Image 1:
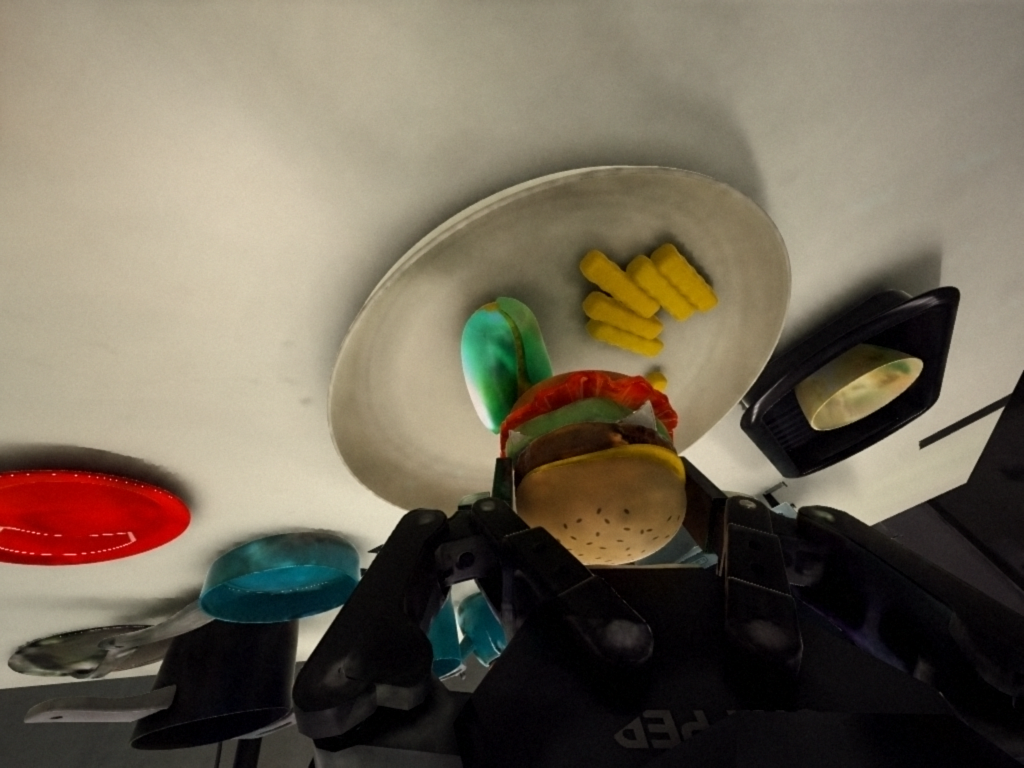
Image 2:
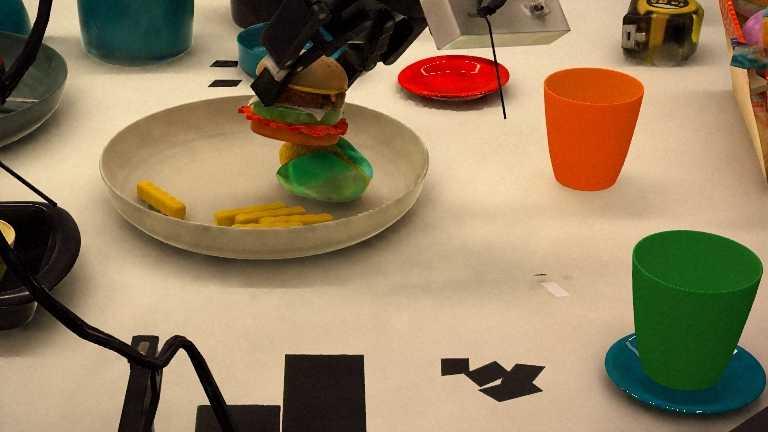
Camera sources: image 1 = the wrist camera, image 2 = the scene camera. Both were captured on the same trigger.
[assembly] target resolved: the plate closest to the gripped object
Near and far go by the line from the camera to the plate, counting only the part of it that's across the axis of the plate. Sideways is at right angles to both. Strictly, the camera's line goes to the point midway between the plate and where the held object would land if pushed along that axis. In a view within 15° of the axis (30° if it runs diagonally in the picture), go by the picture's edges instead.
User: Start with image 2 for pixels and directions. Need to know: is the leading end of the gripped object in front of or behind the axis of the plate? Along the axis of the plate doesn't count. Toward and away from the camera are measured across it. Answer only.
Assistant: In front
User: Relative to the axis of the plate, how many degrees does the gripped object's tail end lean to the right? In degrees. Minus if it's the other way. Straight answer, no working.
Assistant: 8
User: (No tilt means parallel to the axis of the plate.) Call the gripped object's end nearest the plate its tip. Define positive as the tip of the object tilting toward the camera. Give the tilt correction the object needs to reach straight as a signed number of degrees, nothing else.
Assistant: -12
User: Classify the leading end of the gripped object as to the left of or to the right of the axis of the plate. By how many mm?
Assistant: 21.5 mm right
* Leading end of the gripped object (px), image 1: (580, 416)
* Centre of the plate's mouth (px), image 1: (572, 413)
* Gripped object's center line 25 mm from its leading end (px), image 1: (587, 463)
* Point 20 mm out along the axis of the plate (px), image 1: (586, 441)
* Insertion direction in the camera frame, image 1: [-0.25, -0.69, 0.68]
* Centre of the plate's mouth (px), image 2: (266, 155)
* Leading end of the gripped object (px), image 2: (294, 135)
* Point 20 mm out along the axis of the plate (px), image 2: (265, 130)
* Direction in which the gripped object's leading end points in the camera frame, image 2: [-0.14, 0.96, 0.23]
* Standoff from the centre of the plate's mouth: 20.7 mm
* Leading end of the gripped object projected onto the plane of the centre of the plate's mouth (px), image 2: (294, 160)
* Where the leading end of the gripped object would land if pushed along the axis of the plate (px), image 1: (565, 386)
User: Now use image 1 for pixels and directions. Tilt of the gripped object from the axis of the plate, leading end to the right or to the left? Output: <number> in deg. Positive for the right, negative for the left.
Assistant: 14
